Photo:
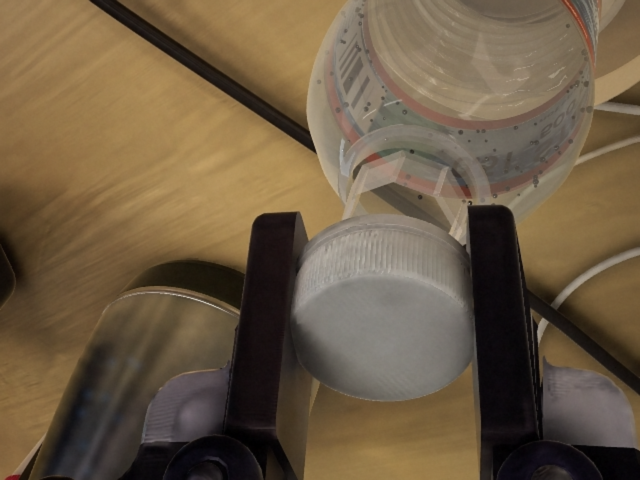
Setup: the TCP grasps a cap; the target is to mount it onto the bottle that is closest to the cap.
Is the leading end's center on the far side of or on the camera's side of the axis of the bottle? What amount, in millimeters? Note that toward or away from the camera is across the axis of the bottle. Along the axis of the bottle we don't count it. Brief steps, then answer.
Leading end at (384, 286), bottle at (399, 227)
Gap along the axis ≈ 24.7 mm
Pushed straight on, it lands at (417, 195)
Its miss has a component of 36.9 px towards the camera
Scale that way ≈ 4.27 px/mm
Offset = 36.9 / 4.27 = 8.6 mm
=> 8.6 mm to the camera's side
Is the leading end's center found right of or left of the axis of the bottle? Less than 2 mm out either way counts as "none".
none
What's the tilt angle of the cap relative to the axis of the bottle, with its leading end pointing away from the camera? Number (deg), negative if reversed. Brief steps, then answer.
Leading end at (384, 286)
10 mm back along its center line: (382, 332)
If it were straight, that would be at (367, 331)
The difference has a component of 2.6 px towards the camera
At about 4.61 px/mm, that's 2.6 / 4.61 = 0.6 mm
Its tail end leans asin(0.6 / 10) = 3° that way, so its leading end points away from the camera
=> 3
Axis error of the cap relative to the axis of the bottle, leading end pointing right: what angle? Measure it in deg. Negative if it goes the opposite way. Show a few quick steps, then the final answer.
Leading end at (384, 286)
10 mm back along its center line: (382, 332)
If it were straight, that would be at (367, 331)
The difference has a component of 14.0 px right
At about 6.91 px/mm, that's 14.0 / 6.91 = 2.0 mm
Its tail end leans asin(2.0 / 10) = 12° that way, so its leading end points left
=> -12
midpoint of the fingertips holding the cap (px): (385, 240)
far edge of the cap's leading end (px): (362, 346)
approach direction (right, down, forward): [0.30, -0.62, 0.73]
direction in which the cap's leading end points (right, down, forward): [0.10, -0.63, 0.77]
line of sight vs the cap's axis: 43 deg
